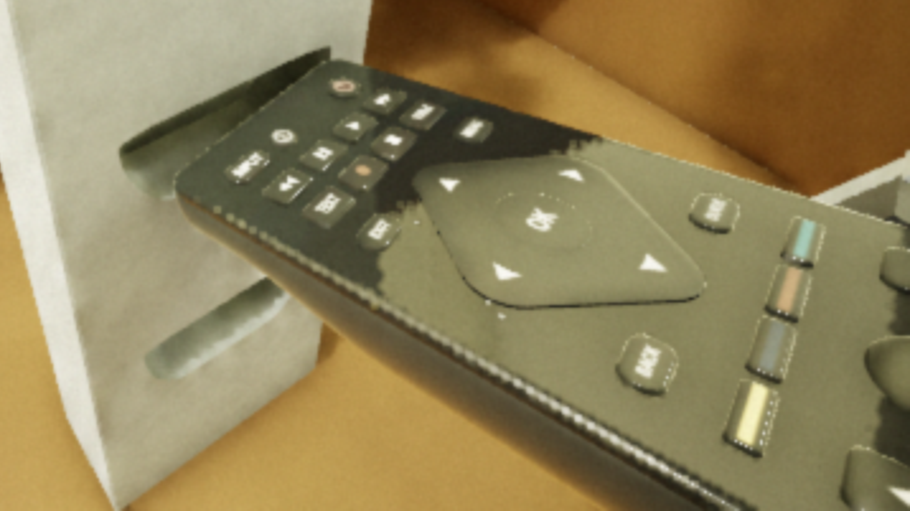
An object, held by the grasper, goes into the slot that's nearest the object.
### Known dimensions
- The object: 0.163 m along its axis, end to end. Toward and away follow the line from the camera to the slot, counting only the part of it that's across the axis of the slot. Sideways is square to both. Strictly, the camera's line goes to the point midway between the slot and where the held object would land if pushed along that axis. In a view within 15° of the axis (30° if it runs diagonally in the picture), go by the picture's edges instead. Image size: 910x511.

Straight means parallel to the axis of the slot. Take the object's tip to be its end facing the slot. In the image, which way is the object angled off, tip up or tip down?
Tip down
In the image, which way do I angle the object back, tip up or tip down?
Tip up
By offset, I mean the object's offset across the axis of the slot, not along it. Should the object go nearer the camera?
Yes
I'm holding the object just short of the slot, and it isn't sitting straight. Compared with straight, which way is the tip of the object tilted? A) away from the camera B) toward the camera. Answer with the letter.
B
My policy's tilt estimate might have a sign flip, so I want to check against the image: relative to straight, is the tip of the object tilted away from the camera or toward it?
The tip is tilted toward the camera.
